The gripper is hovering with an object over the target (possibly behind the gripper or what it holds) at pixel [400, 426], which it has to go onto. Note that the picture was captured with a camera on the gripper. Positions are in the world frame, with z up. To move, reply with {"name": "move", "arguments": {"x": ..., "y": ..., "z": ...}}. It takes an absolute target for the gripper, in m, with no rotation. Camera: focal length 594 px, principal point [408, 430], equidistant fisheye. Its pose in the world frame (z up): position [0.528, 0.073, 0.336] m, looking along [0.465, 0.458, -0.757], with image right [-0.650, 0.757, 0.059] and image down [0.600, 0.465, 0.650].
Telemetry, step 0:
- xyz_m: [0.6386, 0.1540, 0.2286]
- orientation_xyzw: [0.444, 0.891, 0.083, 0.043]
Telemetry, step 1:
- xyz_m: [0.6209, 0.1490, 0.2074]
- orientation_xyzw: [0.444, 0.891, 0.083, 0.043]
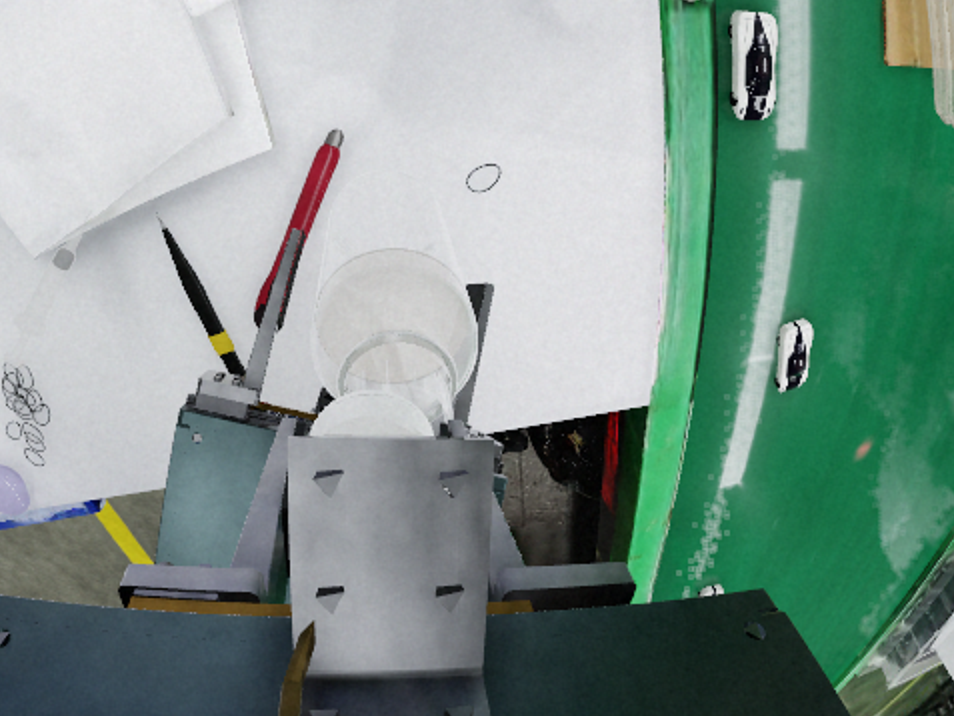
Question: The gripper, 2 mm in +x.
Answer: {"name": "move", "arguments": {"x": 0.6229, "y": 0.1490, "z": 0.2074}}

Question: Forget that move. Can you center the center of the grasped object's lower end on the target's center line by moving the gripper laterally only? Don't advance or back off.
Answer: {"name": "move", "arguments": {"x": 0.6134, "y": 0.1548, "z": 0.2074}}
